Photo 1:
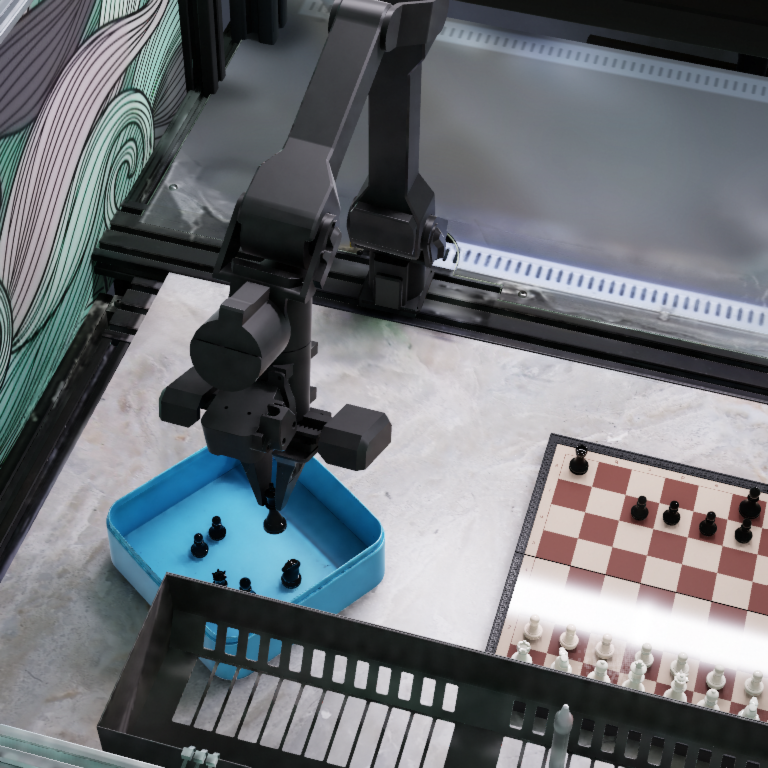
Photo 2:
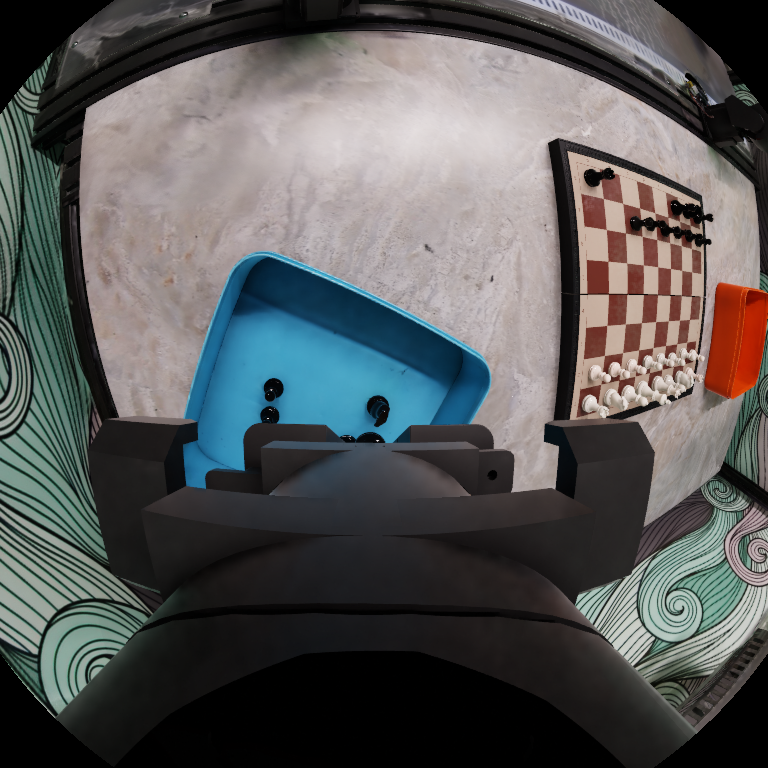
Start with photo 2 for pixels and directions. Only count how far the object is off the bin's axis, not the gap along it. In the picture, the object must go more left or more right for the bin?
More left
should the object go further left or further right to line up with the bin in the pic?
further left
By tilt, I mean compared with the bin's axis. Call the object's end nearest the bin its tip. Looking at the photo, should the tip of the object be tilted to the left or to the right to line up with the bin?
To the left.
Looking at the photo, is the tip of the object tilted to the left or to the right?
To the right.
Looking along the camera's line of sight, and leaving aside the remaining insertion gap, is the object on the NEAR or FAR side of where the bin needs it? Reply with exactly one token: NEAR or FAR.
FAR
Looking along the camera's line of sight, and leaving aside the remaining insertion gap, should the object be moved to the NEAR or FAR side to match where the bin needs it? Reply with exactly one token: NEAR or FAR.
NEAR
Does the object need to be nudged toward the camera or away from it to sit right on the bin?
Toward it
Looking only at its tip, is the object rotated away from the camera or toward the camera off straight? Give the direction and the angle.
Away from the camera, 10°
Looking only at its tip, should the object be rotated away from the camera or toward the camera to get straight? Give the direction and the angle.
Toward the camera, 10°
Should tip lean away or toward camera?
toward
